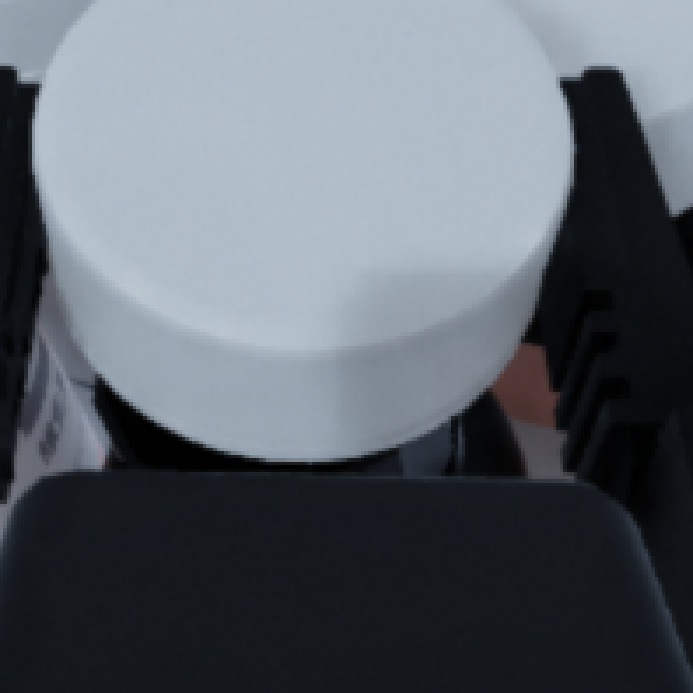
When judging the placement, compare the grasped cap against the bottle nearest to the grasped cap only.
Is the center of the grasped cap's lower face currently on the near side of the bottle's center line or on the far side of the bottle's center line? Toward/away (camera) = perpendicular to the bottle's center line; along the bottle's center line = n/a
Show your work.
Bottom at (293, 230), bottle at (263, 351)
Gap along the axis ≈ 26.5 mm
Pushed straight on, it lands at (332, 387)
Its miss has a component of 52.8 px to the near side
Scale that way ≈ 7.0 px/mm
Offset = 52.8 / 7.0 = 7.5 mm
Answer: Near side
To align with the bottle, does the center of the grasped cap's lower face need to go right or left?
Left
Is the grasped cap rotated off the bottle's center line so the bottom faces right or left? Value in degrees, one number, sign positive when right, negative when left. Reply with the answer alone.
-9
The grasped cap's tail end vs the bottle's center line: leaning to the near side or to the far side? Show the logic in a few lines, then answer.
Bottom at (293, 230)
10 mm back along its center line: (297, 171)
If it were straight, that would be at (275, 158)
The difference has a component of 15.7 px to the near side
At about 7.45 px/mm, that's 15.7 / 7.45 = 2.1 mm
Its tail end leans asin(2.1 / 10) = 12° that way, so its bottom points to the far side
Answer: Near side
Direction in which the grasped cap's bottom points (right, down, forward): [0.02, 0.58, 0.81]
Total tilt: 15 degrees
